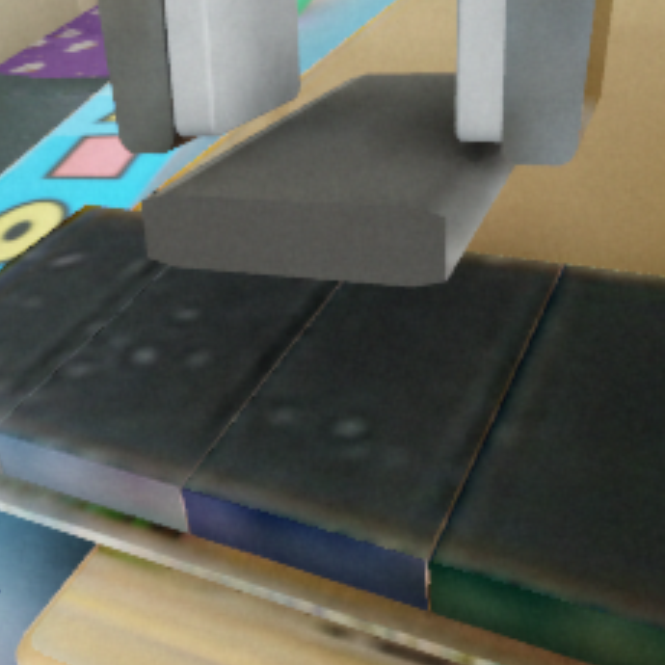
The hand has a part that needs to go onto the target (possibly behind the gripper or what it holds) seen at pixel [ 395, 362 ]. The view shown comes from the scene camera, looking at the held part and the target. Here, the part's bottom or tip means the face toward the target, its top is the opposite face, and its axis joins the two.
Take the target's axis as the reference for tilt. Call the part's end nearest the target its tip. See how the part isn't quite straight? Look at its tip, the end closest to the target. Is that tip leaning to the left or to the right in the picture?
Left
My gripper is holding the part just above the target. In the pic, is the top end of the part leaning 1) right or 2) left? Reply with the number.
1
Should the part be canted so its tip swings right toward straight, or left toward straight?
Right
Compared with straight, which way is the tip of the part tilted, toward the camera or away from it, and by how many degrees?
Toward the camera, 10°
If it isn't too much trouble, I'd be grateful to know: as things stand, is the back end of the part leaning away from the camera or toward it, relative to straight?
Away
